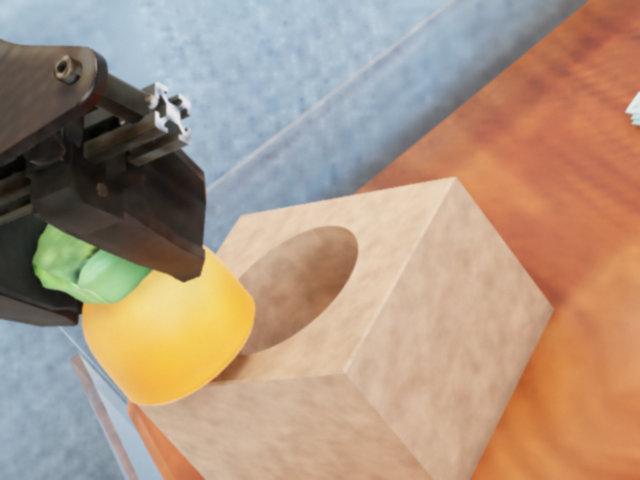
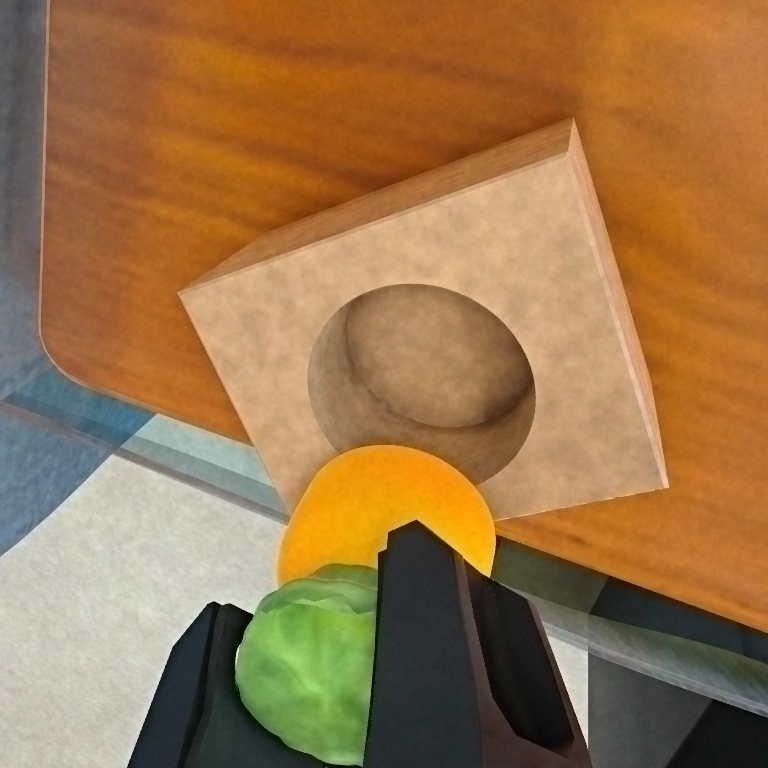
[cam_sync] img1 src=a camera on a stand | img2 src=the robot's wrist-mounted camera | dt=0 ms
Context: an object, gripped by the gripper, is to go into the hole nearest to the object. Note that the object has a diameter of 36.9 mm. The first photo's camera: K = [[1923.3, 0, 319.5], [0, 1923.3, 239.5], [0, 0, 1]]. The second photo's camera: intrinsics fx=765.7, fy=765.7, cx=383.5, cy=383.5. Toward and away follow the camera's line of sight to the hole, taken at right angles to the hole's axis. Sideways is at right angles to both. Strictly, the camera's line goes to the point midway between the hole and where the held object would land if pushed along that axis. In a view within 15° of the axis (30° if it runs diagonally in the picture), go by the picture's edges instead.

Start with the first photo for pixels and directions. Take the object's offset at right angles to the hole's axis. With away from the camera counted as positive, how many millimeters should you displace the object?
3.5 mm
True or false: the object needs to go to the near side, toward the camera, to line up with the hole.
False
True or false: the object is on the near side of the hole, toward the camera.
True
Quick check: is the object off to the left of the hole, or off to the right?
It's off to the left.
